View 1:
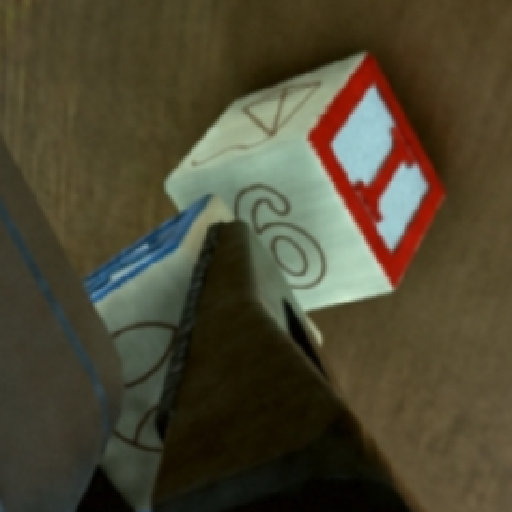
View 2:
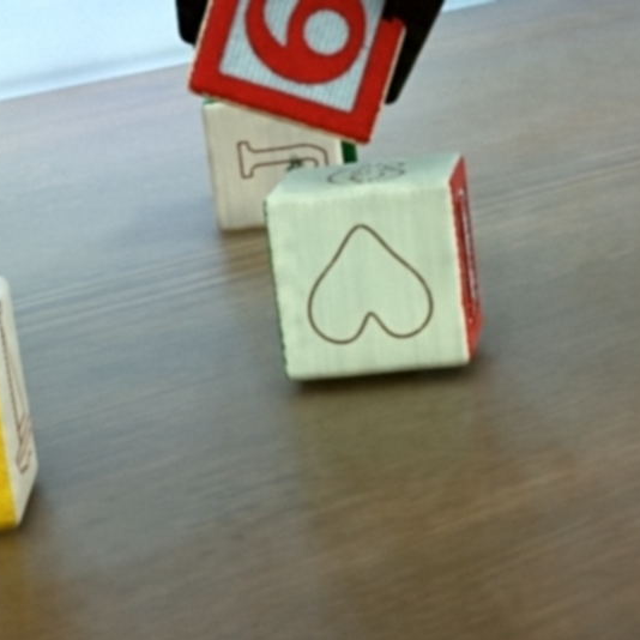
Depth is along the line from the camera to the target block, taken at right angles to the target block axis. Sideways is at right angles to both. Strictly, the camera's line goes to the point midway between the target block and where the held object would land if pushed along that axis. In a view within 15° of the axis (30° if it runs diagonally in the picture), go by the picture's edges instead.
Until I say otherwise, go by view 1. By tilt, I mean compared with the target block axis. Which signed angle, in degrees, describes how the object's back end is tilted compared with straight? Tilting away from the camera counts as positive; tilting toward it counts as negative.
-25°
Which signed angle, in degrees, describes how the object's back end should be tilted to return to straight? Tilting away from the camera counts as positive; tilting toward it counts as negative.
+25°
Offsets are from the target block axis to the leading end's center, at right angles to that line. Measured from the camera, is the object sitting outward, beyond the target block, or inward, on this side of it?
Outward
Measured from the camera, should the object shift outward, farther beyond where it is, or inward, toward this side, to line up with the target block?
Inward
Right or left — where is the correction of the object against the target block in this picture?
Right
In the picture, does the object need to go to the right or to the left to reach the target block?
It needs to go to the right.
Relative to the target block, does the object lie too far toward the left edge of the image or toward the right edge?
It lies too far toward the left edge.
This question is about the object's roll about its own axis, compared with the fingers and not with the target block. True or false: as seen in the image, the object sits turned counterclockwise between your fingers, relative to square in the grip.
True
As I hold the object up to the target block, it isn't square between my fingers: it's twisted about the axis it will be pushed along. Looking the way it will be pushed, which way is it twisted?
Counterclockwise
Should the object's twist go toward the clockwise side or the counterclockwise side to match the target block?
clockwise
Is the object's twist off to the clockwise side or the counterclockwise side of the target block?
counterclockwise
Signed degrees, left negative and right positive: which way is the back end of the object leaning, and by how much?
+3°
